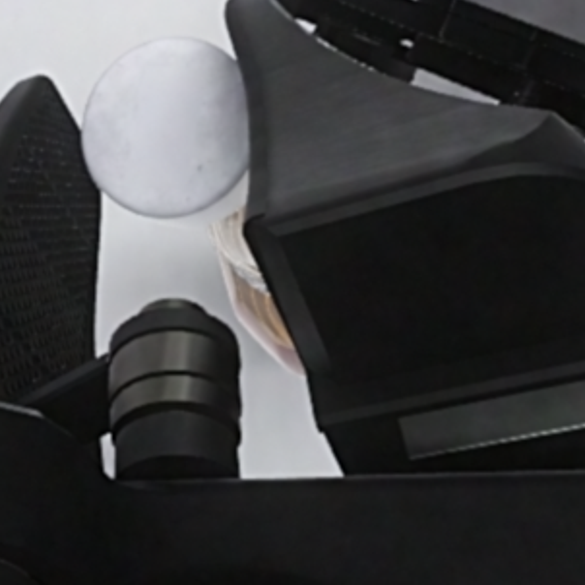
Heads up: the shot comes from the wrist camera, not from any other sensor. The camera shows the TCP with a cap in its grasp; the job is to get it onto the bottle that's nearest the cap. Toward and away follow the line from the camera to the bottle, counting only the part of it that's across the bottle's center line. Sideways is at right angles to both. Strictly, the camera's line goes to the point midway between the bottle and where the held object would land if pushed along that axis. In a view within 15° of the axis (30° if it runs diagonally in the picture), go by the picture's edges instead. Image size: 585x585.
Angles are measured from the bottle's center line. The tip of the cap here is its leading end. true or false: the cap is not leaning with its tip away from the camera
false

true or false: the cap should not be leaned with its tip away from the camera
true

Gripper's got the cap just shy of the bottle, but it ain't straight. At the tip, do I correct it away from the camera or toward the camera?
Toward

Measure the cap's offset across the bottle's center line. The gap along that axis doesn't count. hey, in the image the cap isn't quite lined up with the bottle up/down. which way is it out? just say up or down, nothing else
up

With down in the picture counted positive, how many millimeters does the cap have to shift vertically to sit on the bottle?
2.3 mm

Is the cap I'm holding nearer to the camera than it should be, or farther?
It's farther than it should be.

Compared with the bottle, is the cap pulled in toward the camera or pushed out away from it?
Pushed out
